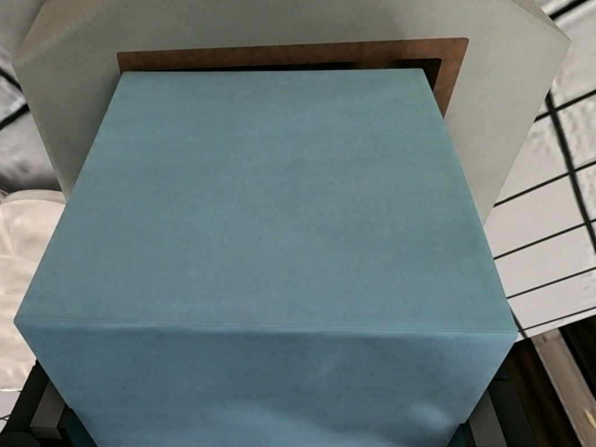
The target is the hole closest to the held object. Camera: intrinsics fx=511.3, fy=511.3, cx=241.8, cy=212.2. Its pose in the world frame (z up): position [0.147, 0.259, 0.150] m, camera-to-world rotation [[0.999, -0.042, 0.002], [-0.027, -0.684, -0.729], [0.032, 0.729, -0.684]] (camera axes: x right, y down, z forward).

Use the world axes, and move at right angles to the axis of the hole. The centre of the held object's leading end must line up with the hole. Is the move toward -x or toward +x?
+x
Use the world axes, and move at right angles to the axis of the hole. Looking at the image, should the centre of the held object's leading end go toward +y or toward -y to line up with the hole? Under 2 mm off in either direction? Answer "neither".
-y
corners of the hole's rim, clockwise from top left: [141, 70], [442, 57], [388, 247], [177, 256]
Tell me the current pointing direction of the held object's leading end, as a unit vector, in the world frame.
[0.10, -0.03, -0.99]
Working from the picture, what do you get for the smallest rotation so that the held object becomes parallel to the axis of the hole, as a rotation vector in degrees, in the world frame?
[2, 6, 0]
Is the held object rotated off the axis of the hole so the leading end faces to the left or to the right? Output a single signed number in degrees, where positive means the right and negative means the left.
+5.3
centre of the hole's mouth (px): [286, 174]
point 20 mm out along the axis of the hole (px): [293, 223]
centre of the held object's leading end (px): [270, 180]
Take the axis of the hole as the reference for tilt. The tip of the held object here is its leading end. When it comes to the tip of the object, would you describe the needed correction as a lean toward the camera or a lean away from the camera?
Toward
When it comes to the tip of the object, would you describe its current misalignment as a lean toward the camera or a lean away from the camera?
Away
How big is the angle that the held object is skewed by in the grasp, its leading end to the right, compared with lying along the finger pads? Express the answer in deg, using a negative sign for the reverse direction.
+0.1
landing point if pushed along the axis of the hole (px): [269, 167]
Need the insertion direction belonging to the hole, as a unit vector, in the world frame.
[0.00, 0.00, -1.00]
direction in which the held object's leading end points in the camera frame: [0.07, -0.71, 0.71]
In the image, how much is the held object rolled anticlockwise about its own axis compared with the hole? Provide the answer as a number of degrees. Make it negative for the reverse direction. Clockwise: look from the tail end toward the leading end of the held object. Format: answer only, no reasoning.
+0.8
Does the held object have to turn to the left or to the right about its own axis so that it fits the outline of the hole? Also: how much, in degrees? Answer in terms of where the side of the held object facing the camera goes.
0.8° right
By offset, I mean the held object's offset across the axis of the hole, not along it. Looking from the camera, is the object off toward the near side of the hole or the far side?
Near side
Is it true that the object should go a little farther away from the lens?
Yes
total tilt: 5.9°
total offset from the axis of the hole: 6.1 mm
